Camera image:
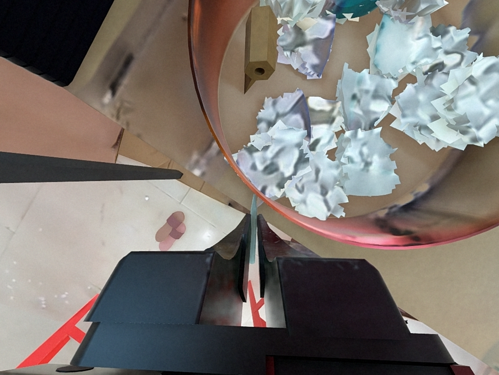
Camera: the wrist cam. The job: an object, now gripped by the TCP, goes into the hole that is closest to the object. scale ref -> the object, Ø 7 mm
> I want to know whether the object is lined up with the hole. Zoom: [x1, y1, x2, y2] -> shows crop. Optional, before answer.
[170, 30, 390, 250]
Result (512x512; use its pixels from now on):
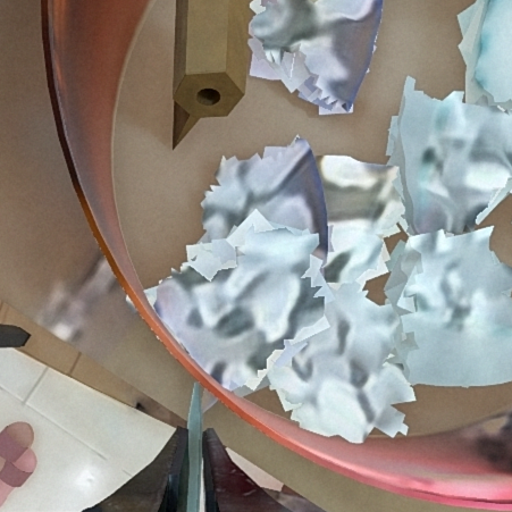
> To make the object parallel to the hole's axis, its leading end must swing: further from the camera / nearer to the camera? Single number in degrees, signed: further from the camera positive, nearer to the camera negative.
15
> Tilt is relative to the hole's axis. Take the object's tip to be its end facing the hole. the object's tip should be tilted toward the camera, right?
no
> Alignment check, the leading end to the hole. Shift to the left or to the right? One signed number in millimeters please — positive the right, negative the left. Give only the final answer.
-0.3
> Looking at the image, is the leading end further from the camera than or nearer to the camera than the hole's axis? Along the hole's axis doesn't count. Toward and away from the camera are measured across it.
nearer
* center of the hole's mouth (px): [208, 97]
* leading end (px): [196, 382]
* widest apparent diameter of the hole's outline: 25 px
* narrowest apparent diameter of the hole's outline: 17 px
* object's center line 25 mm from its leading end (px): [194, 438]
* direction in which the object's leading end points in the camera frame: [0.03, -0.95, -0.32]
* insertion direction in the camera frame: [0.04, -1.00, -0.07]
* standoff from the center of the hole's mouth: 109.1 mm
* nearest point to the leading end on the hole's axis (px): [196, 381]
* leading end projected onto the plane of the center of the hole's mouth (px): [209, 92]
